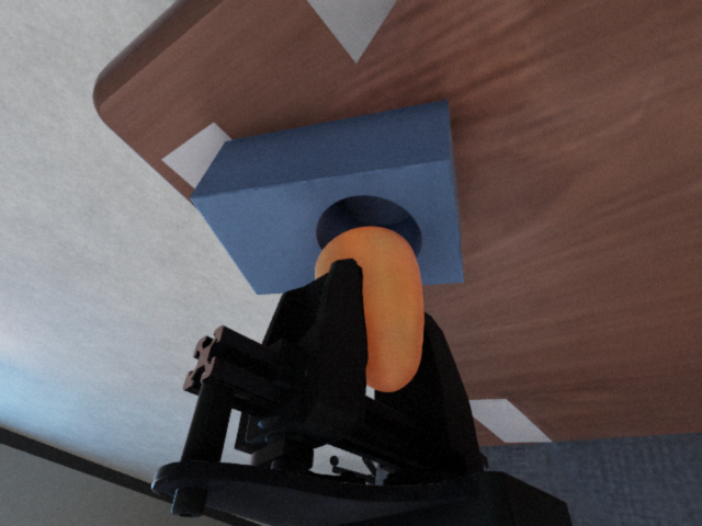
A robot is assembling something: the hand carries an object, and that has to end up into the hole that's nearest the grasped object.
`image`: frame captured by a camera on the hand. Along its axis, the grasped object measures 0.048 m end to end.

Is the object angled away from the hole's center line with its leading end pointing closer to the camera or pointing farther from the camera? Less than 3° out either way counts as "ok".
farther
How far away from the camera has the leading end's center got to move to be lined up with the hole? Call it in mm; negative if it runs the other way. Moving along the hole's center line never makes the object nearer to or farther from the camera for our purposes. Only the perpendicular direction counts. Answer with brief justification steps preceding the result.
Leading end at [365, 267], hole at [368, 238]
Gap along the axis ≈ 9.3 mm
Pushed straight in, it lands at [368, 248]
Its miss has a component of 9.3 px farther from the camera
Scale that way ≈ 1.95 px/mm
Offset = 9.3 / 1.95 = 4.8 mm
Answer: -4.8
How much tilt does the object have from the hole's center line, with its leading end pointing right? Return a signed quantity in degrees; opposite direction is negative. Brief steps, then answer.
Leading end at [365, 267]
30 mm back along its center line: [380, 334]
If it were straight, that would be at [353, 341]
The difference has a component of 25.0 px right
At about 3.37 px/mm, that's 25.0 / 3.37 = 7.4 mm
Its tail end leans asin(7.4 / 30) = 14° that way, so its leading end points left
Answer: -14
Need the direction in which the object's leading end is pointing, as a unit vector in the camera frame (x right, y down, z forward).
[-0.12, -0.65, 0.75]
